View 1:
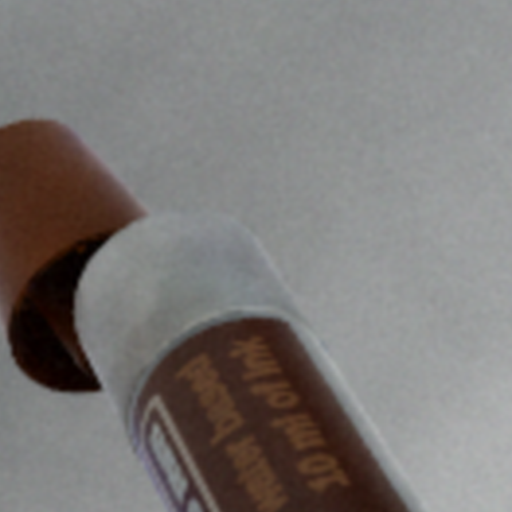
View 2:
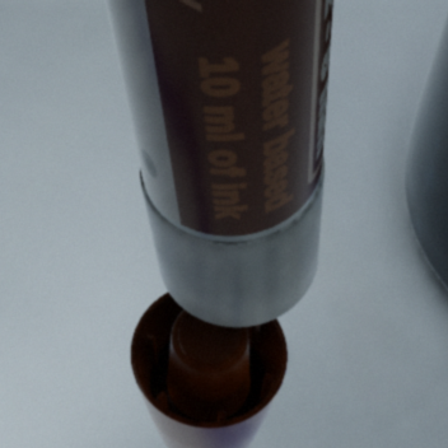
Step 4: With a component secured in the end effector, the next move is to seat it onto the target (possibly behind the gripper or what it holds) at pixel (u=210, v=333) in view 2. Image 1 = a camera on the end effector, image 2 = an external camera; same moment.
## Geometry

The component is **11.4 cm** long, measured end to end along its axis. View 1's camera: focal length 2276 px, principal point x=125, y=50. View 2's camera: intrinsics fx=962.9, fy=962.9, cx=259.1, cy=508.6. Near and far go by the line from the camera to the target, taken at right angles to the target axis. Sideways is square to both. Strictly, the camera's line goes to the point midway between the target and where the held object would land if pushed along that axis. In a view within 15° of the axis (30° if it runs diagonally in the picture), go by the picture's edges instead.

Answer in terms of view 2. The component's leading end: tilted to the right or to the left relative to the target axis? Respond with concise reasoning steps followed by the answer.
Leading end at x=238, y=257
30 mm back along its center line: x=224, y=55
If it were straight, that would be at x=252, y=78
The difference has a component of 29.5 px to the left
At about 12.18 px/mm, that's 29.5 / 12.18 = 2.4 mm
Its rear end leans asin(2.4 / 30) = 5° that way, so its leading end points to the right
Final answer: right
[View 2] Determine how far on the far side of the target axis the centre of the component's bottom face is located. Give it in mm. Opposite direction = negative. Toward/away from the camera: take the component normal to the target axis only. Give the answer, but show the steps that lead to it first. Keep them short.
View 2: leading end at x=238, y=257, target at x=210, y=333
View 1: leading end at x=170, y=293, target at x=127, y=349
Let g be the gap along the axis, d the offset away from view 2's camera, and s the offset to the right in view 2
s ≈ 2.7 mm
In view 2 it looks 8.5 mm out along the axis: 0.41 g + 0.91 d - 0.03 s = 8.5
In view 1 it looks -2.2 mm out along the axis: 0.7 g - 0.65 d + 0.3 s = -2.2
Solving: g = 3.1 mm, d = 8.0 mm
Final answer: 8.0
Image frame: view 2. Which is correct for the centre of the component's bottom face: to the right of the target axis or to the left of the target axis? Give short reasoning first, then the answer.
Leading end at x=238, y=257, target at x=210, y=333
Gap along the axis ≈ 3.1 mm
Pushed straight on, it lands at x=237, y=271
Its miss has a component of 24.0 px to the right
Scale that way ≈ 8.76 px/mm
Offset = 24.0 / 8.76 = 2.7 mm
Final answer: right
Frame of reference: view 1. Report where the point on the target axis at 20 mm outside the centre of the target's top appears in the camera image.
x=215, y=493
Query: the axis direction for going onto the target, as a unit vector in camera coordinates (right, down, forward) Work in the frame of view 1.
[-0.36, -0.50, 0.79]
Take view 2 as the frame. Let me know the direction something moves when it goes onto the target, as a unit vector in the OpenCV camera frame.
[-0.06, 0.24, 0.97]
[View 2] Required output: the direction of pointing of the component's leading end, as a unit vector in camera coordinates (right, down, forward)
[0.02, 0.31, 0.95]
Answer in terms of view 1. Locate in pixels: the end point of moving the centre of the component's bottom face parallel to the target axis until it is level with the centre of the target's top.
x=157, y=273
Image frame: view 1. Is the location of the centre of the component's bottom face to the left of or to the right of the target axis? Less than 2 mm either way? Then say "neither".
right
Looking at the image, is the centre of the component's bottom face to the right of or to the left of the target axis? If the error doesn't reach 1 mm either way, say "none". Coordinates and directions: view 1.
right
